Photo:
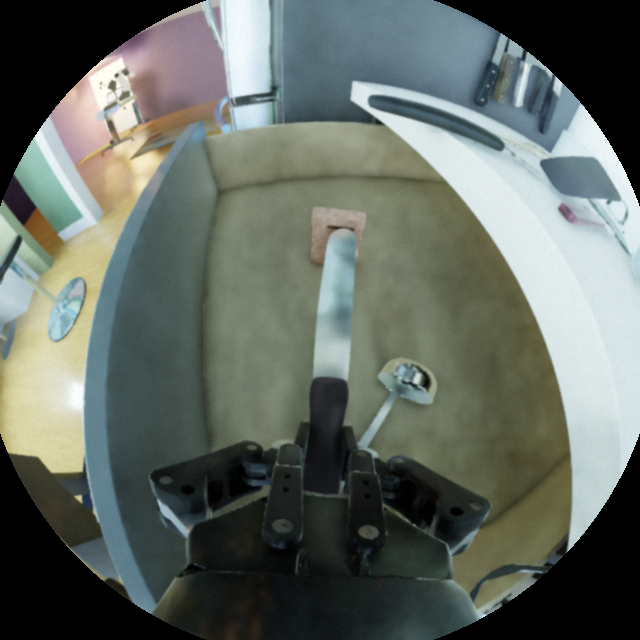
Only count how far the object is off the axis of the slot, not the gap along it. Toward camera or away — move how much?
2.5 mm away from the camera.
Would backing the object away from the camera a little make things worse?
No
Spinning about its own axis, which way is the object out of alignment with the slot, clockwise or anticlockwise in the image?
It's out anticlockwise.
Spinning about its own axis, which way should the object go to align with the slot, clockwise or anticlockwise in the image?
It should go clockwise.
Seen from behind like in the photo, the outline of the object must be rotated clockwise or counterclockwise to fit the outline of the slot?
clockwise
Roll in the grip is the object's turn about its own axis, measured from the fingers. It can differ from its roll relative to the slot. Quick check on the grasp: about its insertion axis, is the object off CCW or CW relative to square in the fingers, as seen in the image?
CCW
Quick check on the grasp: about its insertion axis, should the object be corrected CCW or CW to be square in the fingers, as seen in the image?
CW
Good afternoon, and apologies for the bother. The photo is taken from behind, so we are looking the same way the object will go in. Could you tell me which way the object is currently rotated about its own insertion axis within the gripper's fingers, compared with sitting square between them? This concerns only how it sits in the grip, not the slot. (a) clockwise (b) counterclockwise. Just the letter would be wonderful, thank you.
b
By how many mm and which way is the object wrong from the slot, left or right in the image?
2.4 mm right
